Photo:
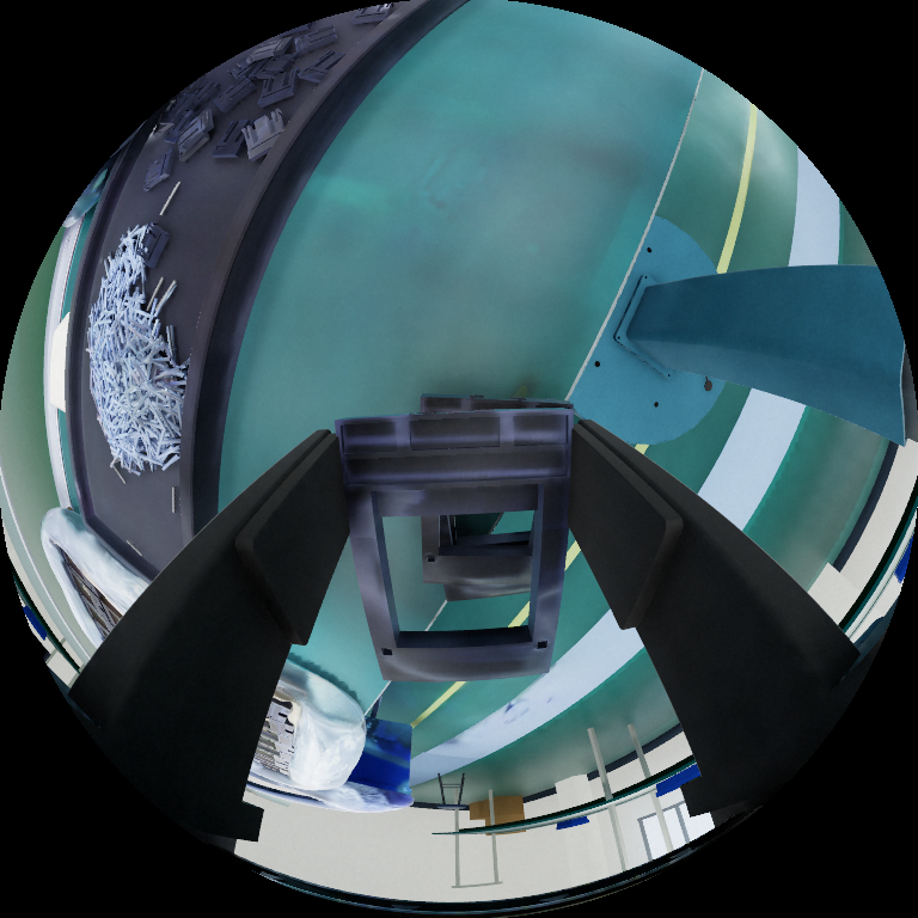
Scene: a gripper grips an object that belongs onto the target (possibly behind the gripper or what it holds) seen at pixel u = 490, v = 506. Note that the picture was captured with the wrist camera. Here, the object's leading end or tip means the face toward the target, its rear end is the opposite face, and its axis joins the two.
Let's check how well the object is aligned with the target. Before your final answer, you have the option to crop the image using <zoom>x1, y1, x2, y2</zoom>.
<zoom>200, 310, 640, 750</zoom>
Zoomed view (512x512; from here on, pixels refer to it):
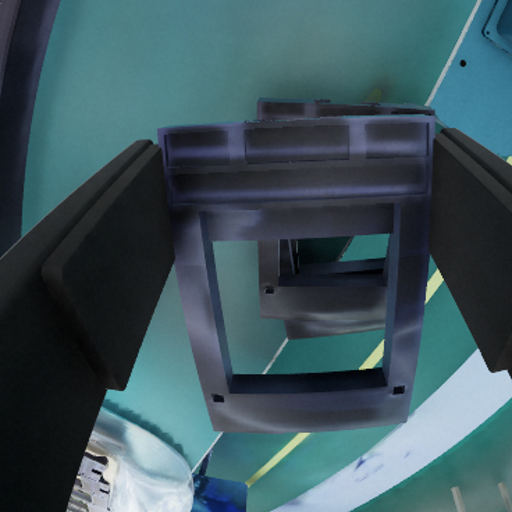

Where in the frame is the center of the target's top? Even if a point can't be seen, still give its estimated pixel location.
(339,229)

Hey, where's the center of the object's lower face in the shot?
(304,296)

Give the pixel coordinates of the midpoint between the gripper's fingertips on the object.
(298,188)

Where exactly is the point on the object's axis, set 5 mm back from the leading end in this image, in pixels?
(304,308)

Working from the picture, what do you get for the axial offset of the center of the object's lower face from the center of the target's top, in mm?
37.5 mm

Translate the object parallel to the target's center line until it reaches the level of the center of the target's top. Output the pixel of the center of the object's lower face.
(301,220)

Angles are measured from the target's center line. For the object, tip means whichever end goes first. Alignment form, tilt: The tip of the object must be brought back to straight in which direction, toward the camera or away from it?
The tip must be brought back 9° toward the camera.

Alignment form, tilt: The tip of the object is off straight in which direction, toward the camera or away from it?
The tip is off straight by 9° away from the camera.

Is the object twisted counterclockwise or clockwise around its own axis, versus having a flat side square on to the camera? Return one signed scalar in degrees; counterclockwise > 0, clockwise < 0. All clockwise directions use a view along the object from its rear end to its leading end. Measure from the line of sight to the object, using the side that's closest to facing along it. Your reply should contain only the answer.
0

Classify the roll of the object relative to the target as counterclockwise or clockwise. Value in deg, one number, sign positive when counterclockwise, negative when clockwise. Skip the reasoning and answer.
+4

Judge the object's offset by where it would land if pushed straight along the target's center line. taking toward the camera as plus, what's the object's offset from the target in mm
+5.0 mm

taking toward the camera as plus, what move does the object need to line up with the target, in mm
-5.0 mm

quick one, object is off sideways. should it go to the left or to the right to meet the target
to the right

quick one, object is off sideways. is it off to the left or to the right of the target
to the left
